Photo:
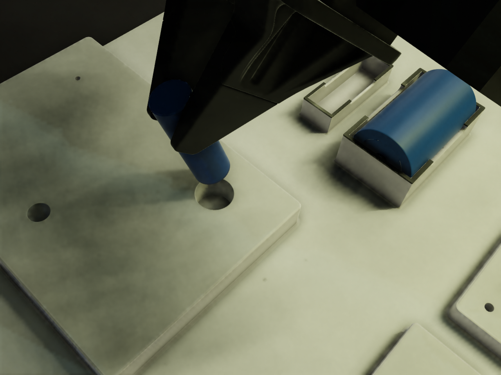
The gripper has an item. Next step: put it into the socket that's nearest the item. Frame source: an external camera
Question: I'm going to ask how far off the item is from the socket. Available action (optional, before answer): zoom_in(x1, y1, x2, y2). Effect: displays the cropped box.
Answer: zoom_in(120, 60, 290, 230)
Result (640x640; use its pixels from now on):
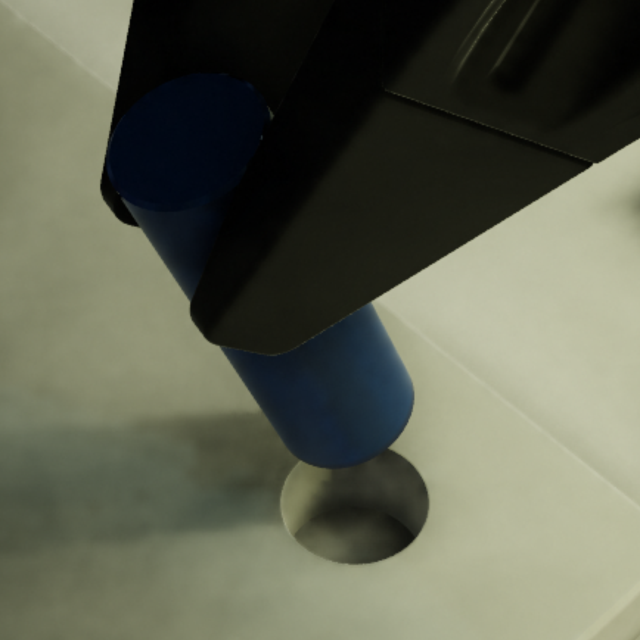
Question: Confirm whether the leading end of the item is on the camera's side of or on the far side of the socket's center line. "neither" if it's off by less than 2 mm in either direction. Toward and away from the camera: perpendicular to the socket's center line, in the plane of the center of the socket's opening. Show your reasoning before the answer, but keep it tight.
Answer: Leading end at (346, 408), socket at (354, 501)
Gap along the axis ≈ 9.6 mm
Pushed straight in, it lands at (346, 457)
Its miss has a component of 43.6 px away from the camera
Scale that way ≈ 7.1 px/mm
Offset = 43.6 / 7.1 = 6.1 mm
=> far side
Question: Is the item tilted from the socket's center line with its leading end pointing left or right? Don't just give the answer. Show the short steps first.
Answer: Leading end at (346, 408)
30 mm back along its center line: (256, 256)
If it were straight, that would be at (348, 231)
The difference has a component of 91.5 px left
At about 10.01 px/mm, that's 91.5 / 10.01 = 9.1 mm
Its rear end leans asin(9.1 / 30) = 18° that way, so its leading end points right
=> right
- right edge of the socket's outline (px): (428, 502)
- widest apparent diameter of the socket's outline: 146 px
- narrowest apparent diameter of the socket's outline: 120 px
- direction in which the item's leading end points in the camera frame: [0.24, 0.48, 0.84]
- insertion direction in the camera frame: [-0.06, 0.57, 0.82]
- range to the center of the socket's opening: 23.1 cm
